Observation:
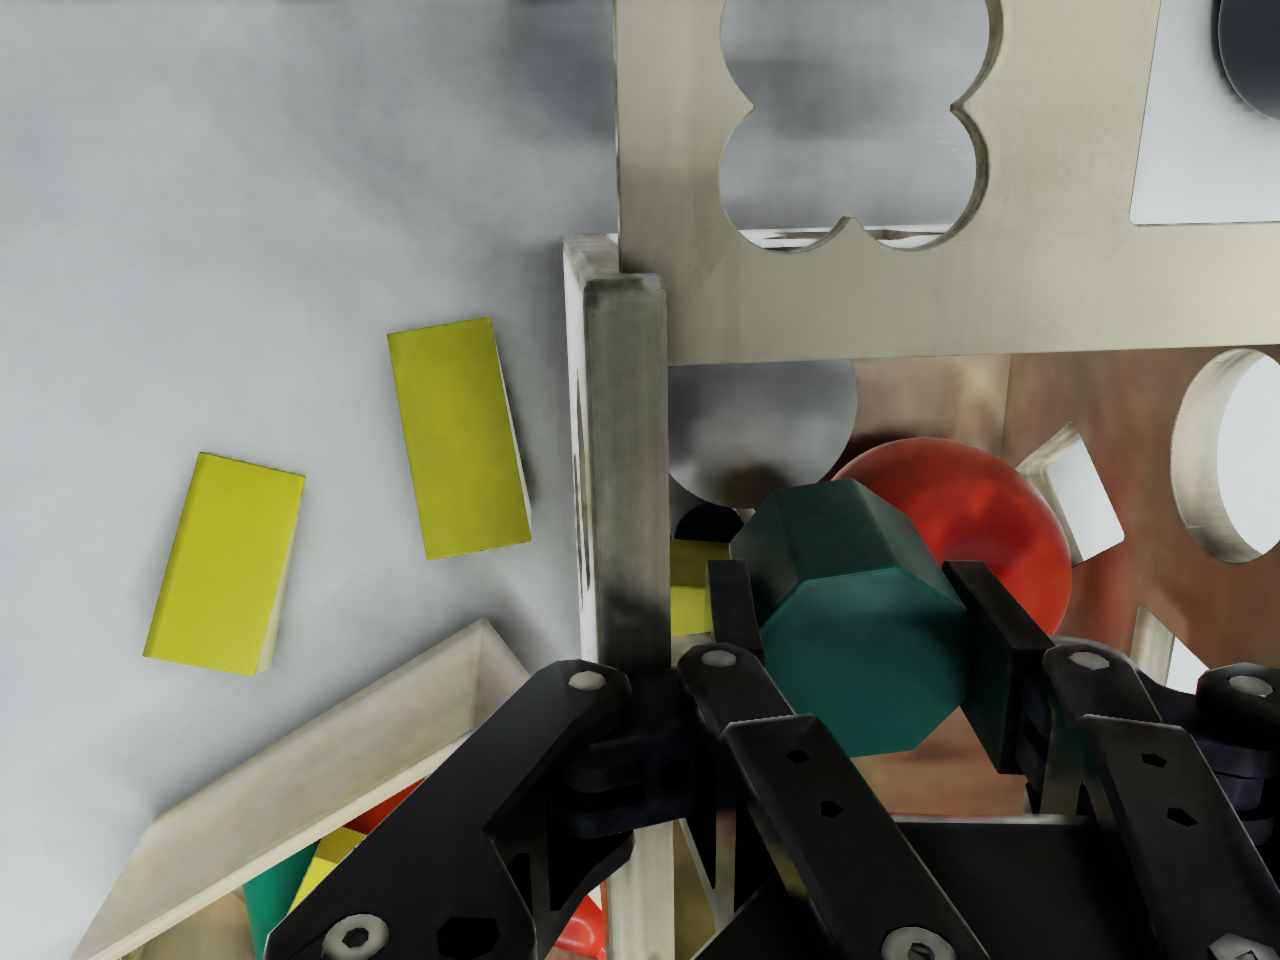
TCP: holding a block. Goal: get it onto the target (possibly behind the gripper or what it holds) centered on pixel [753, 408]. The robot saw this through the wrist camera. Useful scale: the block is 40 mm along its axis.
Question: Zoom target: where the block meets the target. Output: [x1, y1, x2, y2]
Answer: [430, 260, 1050, 880]
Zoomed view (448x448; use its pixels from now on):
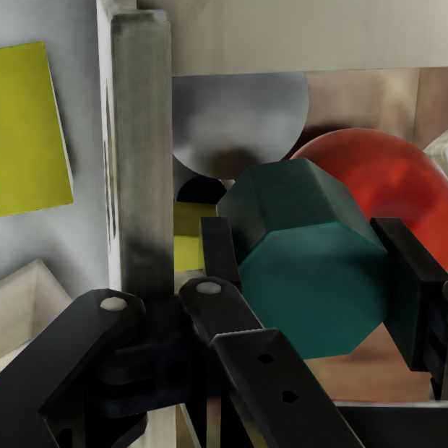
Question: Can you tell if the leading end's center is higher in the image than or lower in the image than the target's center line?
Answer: Lower
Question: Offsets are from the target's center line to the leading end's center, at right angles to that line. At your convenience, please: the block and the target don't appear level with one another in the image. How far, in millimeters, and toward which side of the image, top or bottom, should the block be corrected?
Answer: Toward the top, 26.6 mm
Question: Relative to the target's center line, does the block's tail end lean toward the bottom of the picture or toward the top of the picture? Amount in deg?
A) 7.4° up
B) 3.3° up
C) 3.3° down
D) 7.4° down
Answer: C
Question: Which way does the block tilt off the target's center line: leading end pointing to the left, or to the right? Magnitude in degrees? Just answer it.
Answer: 7.8° right
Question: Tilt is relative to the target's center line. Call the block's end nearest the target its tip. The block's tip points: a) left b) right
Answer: b
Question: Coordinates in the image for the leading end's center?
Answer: (283, 218)
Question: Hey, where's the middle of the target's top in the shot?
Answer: (233, 107)
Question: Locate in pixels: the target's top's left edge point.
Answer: (156, 108)
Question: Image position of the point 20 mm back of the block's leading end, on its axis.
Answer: (295, 252)
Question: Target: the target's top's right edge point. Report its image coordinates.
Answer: (309, 105)
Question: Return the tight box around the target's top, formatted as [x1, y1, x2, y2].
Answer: [156, 30, 309, 179]
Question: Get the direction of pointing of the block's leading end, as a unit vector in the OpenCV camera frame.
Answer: [0.03, -0.36, 0.93]
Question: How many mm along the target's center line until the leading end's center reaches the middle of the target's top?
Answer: 31.5 mm
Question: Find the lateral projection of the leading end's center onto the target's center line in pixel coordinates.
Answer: (259, 132)
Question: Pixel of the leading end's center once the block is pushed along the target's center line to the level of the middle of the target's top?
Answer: (255, 182)
